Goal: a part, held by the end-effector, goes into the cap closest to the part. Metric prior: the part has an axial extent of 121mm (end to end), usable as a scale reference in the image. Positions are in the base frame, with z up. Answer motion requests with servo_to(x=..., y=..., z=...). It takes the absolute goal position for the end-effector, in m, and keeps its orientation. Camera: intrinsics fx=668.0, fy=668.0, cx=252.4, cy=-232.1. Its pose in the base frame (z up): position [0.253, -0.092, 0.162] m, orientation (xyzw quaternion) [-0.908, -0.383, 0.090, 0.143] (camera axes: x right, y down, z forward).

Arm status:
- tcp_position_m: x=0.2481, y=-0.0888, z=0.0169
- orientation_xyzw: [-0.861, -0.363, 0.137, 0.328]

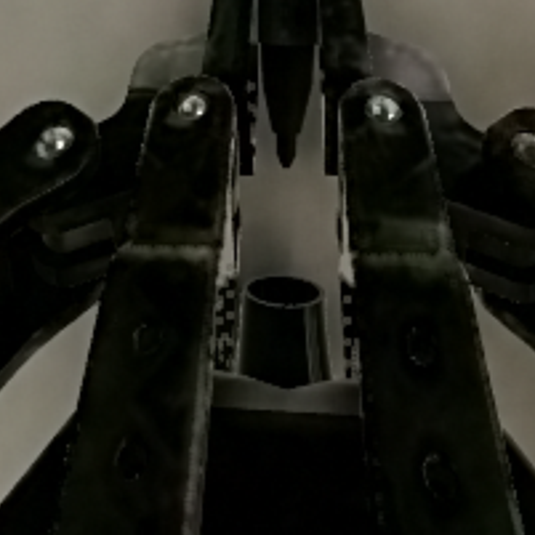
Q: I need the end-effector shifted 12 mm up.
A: servo_to(x=0.2481, y=-0.0888, z=0.0289)
